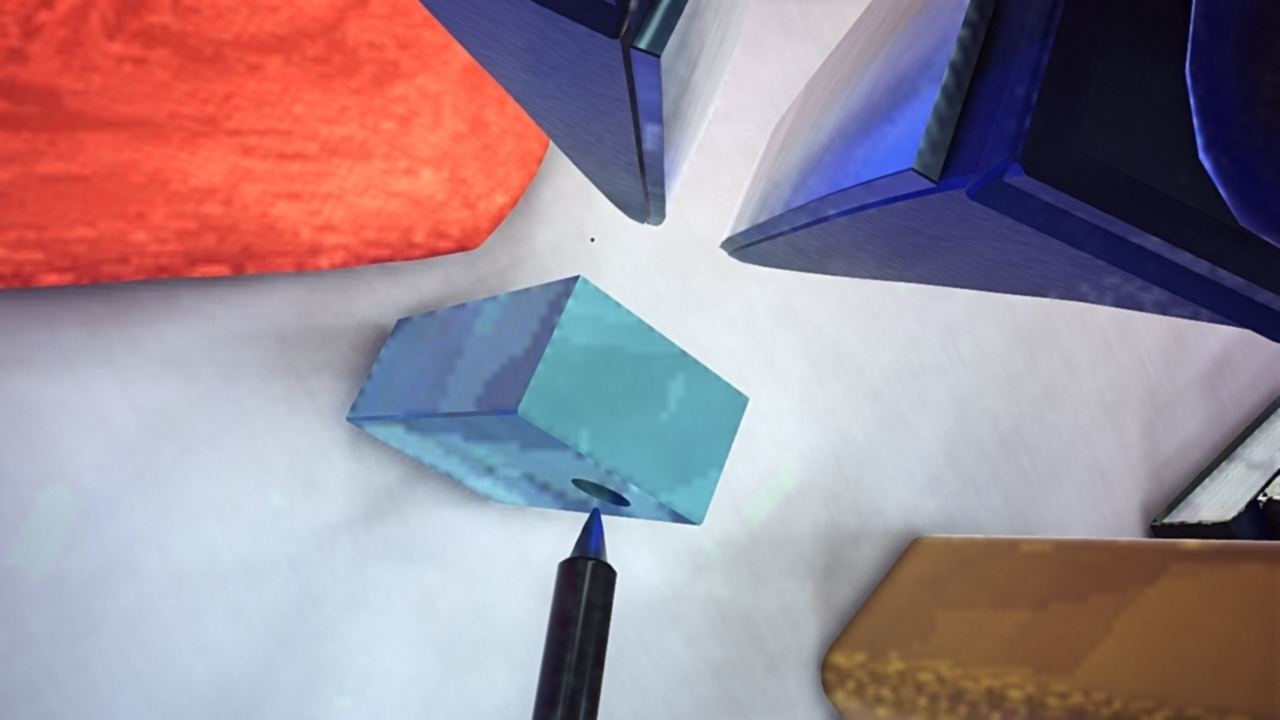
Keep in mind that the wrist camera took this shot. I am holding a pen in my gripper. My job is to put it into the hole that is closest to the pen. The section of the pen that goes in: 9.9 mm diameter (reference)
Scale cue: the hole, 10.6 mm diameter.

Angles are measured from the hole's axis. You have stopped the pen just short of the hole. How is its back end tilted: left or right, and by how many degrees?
Right, 13°

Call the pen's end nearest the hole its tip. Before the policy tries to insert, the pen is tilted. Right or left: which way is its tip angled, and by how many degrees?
Left, 13 degrees

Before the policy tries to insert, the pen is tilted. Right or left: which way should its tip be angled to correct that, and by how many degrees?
Right, 13 degrees

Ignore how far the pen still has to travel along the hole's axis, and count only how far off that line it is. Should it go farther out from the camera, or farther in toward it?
Farther in toward the camera, 4.7 mm.

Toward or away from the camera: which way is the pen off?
Away from the camera

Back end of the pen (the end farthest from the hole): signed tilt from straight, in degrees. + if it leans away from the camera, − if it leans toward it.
-10°

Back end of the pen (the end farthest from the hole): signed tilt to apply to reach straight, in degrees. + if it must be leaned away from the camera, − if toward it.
10°
